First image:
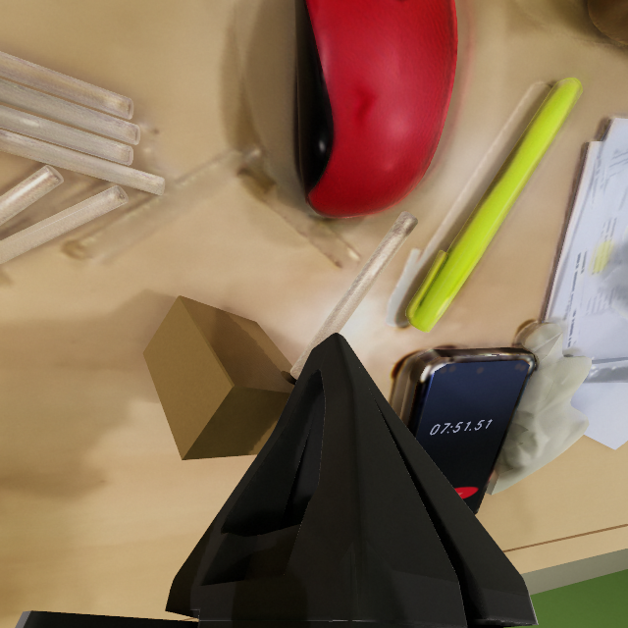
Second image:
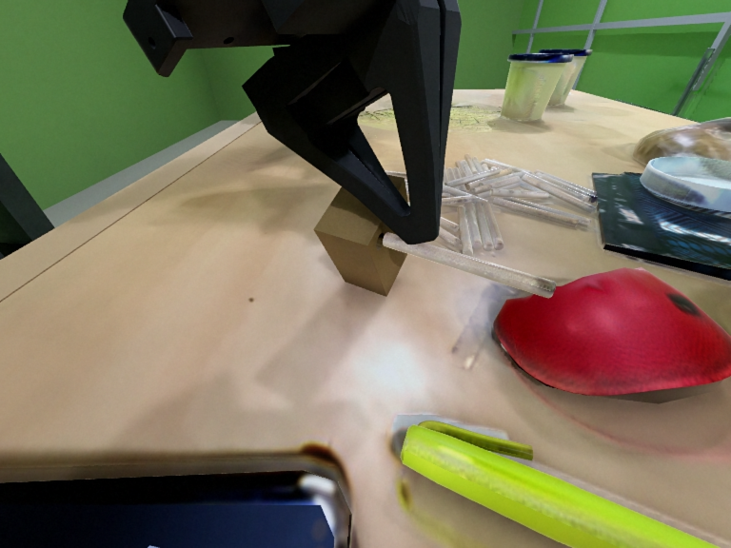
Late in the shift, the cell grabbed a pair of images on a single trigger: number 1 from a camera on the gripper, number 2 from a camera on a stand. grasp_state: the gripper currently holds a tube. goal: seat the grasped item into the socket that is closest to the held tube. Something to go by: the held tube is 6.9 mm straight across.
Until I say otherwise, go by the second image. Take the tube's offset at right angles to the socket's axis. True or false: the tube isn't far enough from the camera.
True

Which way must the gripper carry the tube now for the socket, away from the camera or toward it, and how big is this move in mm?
Away from the camera, 1.9 mm.

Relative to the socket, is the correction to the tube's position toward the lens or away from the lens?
Away from the lens

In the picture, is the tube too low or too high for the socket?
It's too high in the picture.

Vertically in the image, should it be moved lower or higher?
Lower

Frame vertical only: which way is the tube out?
Toward the top
